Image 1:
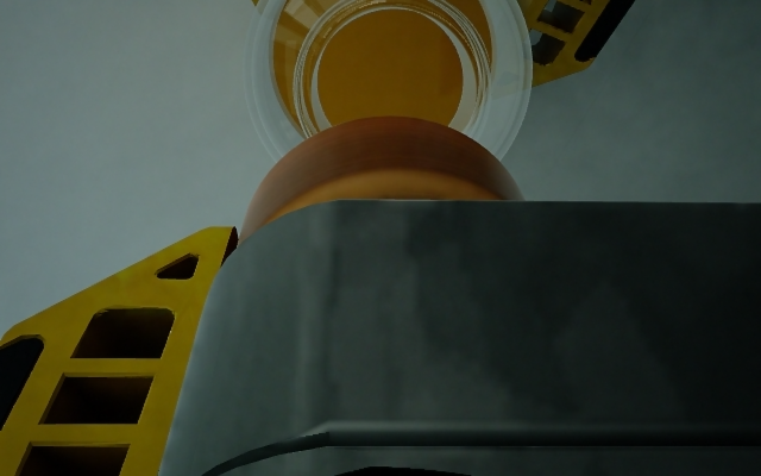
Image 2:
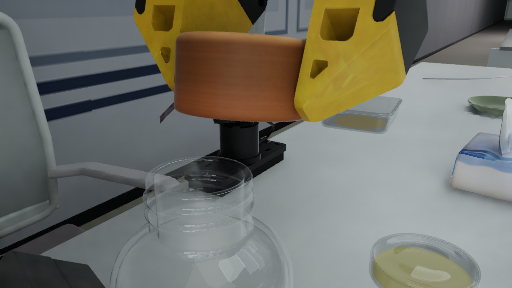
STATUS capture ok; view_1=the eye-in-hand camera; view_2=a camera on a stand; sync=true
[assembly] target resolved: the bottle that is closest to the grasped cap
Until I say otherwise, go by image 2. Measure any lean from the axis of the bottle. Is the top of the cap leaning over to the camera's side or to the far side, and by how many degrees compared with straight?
To the far side, 8 degrees.
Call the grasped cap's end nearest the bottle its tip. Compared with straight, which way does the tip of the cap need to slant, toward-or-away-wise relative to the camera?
Away from the camera
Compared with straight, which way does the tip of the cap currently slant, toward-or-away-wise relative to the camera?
Toward the camera
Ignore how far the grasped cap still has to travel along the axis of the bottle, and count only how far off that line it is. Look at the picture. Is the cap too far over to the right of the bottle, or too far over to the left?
right
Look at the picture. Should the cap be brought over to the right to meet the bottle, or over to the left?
left
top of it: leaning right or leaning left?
right
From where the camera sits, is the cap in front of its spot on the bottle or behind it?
behind
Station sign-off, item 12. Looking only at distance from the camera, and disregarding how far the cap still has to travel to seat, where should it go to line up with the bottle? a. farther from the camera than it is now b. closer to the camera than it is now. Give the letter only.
b
